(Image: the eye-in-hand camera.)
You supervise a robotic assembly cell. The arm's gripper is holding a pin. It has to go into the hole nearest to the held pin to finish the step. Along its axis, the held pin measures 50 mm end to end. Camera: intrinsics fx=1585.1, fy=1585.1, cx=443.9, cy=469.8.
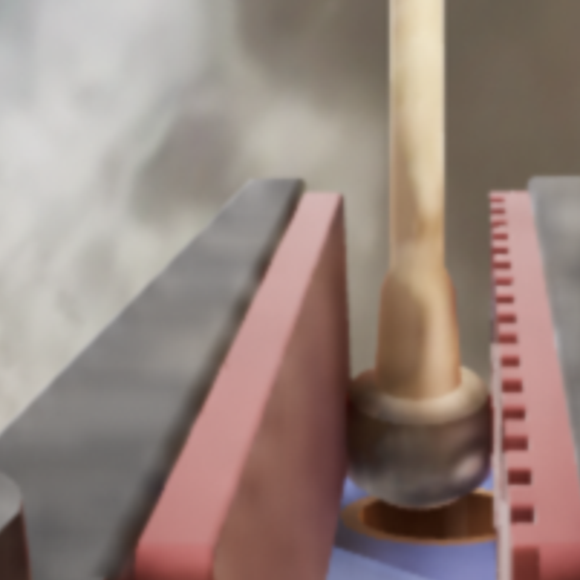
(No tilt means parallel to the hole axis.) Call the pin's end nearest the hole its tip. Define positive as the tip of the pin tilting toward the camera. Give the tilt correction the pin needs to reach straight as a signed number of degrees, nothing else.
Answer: 17

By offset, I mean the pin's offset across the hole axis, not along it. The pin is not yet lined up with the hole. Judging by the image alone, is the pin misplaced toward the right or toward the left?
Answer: Toward the left
